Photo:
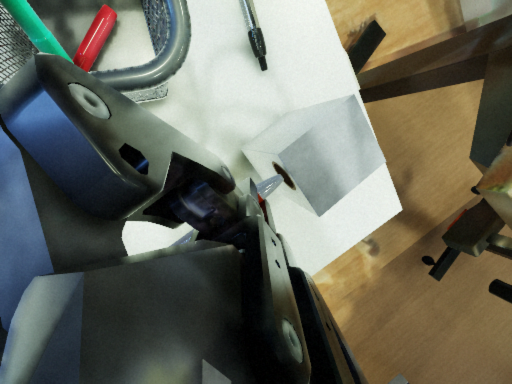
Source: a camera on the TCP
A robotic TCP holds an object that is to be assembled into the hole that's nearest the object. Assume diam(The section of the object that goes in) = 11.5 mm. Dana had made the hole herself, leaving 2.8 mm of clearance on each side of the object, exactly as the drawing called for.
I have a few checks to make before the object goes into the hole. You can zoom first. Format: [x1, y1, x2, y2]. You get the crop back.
[220, 130, 320, 230]
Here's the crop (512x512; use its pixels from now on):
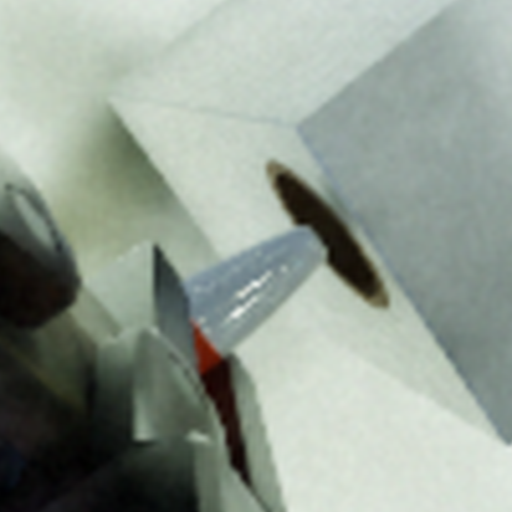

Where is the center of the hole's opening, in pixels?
(326, 235)

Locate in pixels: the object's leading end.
(318, 238)

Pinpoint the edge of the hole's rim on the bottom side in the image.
(375, 296)

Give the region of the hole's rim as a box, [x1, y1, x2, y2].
[276, 174, 378, 296]

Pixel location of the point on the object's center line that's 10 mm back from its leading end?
(243, 291)

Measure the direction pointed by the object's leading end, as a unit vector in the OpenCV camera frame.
[0.81, -0.57, -0.11]

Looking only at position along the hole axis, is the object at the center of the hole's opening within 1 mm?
Yes

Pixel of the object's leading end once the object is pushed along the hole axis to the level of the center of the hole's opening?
(324, 233)

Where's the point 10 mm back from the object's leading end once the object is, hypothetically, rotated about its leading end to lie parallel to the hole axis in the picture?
(247, 296)

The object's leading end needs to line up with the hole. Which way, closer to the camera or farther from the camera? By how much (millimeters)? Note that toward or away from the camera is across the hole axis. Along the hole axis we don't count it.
Unclear from this view: somewhere between 8 mm closer and 3 mm farther. A closer look or another angle would help.

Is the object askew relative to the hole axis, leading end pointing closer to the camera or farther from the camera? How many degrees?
Closer, 11°

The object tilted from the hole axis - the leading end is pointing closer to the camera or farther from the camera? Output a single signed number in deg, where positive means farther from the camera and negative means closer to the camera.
-11

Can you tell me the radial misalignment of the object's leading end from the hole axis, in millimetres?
0 mm
